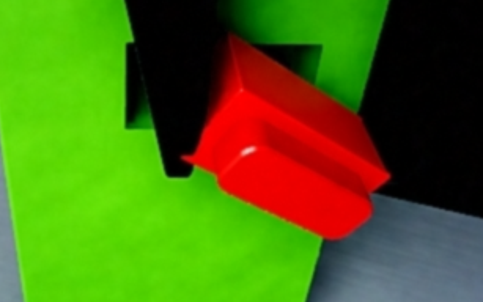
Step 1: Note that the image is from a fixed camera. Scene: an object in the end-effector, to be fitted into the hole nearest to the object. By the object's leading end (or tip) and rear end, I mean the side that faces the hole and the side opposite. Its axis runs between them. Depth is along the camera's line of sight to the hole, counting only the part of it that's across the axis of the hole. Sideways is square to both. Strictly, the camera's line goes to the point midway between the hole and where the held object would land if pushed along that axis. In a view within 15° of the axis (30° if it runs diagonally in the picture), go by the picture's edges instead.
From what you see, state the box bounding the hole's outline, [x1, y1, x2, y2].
[124, 41, 323, 130]
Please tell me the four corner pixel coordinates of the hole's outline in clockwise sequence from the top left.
[125, 41], [323, 44], [305, 126], [124, 130]
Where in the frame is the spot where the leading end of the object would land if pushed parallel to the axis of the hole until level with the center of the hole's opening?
[262, 92]
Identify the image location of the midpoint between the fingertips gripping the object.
[287, 162]
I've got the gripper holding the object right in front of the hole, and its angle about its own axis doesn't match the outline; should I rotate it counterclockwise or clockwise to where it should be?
Rotate it 31° counterclockwise.
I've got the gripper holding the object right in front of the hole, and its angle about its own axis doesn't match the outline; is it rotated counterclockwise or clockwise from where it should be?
It's rotated 31° clockwise from where it should be.
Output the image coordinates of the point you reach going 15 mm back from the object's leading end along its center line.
[292, 167]
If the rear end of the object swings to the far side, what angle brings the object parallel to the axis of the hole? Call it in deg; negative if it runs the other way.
-7
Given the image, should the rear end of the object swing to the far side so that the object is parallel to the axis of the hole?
no
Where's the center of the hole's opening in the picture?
[222, 87]
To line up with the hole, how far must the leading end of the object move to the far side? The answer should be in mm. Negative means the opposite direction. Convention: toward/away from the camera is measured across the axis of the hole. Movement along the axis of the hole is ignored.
-4.8
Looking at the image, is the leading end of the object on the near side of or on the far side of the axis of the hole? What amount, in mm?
far side, 4.8 mm
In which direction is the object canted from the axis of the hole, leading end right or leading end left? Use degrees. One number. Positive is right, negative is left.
+7
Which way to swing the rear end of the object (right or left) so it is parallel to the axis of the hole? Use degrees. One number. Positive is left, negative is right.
-7
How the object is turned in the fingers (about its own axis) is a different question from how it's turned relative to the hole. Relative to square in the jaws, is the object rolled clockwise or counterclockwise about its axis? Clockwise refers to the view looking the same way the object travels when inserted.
clockwise
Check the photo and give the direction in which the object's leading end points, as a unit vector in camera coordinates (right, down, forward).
[-0.13, -0.74, 0.66]
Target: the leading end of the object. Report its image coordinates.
[272, 108]
